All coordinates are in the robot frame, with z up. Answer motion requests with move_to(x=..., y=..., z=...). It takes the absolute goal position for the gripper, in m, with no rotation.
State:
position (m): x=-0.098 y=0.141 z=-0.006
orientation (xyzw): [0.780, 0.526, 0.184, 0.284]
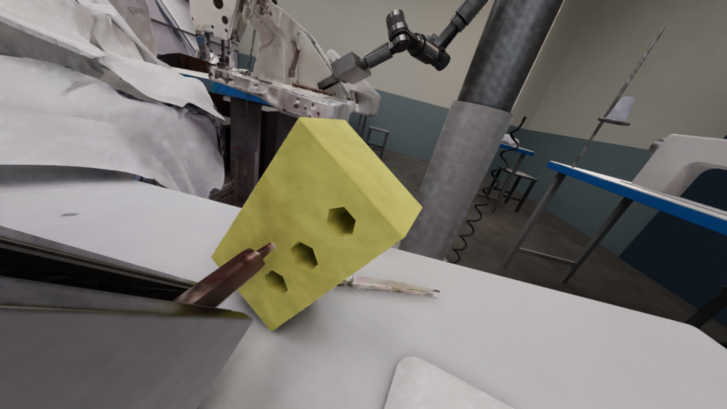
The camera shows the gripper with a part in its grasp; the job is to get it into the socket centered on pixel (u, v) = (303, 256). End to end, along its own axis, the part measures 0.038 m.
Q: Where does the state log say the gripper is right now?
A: x=-0.098 y=0.141 z=-0.006
